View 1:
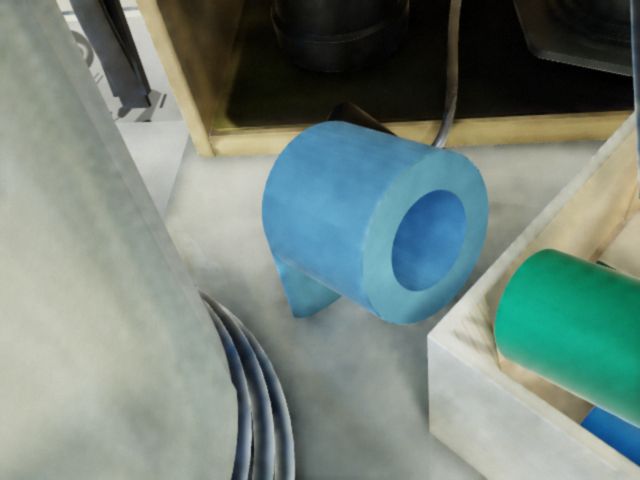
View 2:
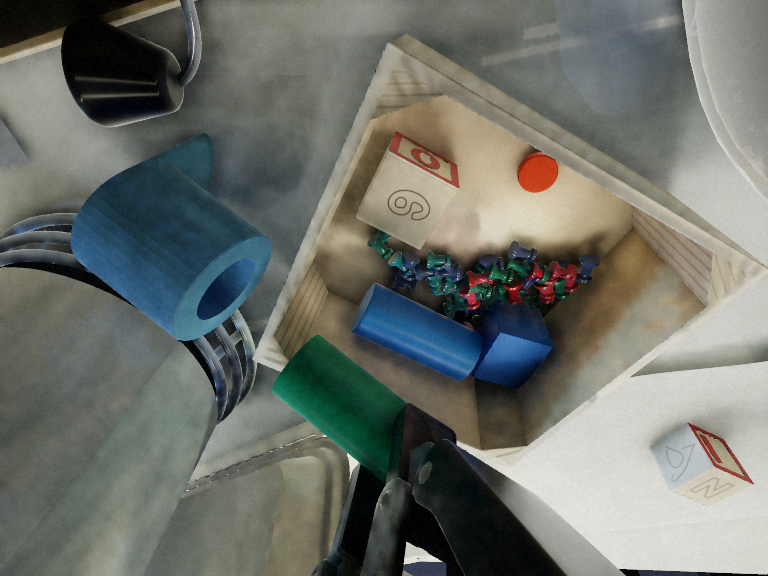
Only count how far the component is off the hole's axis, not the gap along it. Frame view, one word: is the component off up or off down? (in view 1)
down
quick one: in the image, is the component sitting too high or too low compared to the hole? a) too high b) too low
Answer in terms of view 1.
b
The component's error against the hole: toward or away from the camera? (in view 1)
Toward
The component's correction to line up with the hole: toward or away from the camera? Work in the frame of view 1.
Away
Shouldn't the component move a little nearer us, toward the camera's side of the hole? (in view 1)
No
